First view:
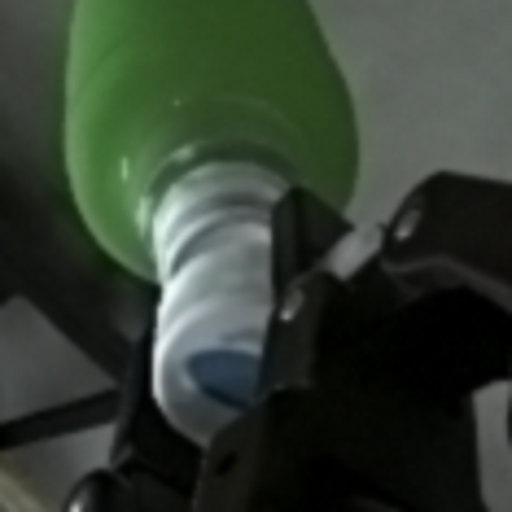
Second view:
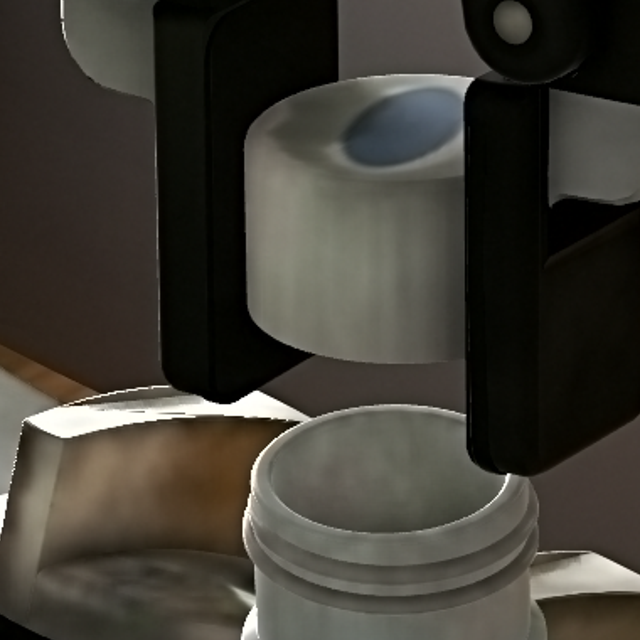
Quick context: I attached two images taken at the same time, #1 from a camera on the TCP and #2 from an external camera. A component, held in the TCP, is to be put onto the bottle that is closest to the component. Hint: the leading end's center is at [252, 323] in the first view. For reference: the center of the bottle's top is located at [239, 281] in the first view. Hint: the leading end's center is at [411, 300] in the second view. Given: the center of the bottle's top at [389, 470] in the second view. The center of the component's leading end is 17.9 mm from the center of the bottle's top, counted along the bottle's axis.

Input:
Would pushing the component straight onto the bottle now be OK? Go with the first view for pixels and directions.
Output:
No. Swing the component's back end 6 deg right, pivoting on its leading end. Shift the component 2.3 mm farther from the camera. Then slide it straight on.
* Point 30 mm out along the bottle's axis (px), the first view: [260, 378]
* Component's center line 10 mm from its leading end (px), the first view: [252, 358]
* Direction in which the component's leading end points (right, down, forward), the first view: [0.02, -0.32, 0.95]
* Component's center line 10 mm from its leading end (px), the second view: [408, 198]
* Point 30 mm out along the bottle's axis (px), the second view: [381, 184]
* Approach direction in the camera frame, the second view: [0.02, 0.88, 0.47]
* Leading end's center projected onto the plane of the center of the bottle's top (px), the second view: [415, 468]
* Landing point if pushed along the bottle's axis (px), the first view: [240, 269]
